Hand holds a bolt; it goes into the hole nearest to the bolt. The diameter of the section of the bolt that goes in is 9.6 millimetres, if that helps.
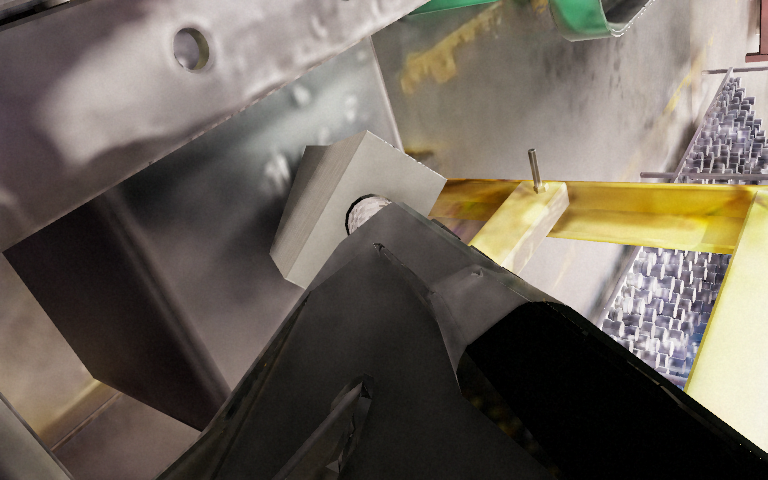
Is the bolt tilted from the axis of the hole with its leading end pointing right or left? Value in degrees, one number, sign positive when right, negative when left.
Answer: 8
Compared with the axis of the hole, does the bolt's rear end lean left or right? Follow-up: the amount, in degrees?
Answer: left, 8 deg
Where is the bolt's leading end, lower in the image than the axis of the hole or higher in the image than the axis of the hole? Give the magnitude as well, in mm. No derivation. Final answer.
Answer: 0 mm
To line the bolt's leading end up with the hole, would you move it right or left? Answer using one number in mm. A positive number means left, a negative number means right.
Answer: 0
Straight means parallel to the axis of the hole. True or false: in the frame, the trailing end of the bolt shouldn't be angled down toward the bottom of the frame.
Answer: True
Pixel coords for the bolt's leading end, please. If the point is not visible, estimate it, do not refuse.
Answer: (374, 221)
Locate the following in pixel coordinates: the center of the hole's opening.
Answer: (373, 222)
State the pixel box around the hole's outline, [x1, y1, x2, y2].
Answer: [345, 193, 400, 250]
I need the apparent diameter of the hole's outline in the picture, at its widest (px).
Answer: 58 px
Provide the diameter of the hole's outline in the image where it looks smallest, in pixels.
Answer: 55 px
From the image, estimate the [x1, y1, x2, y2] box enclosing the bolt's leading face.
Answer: [347, 195, 400, 247]
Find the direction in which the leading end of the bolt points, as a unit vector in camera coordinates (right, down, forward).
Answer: [-0.12, -0.29, 0.95]
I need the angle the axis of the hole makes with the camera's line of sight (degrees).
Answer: 14 deg
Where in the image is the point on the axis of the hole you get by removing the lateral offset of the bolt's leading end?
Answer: (376, 223)
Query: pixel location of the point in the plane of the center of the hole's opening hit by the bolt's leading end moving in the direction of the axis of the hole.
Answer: (371, 220)
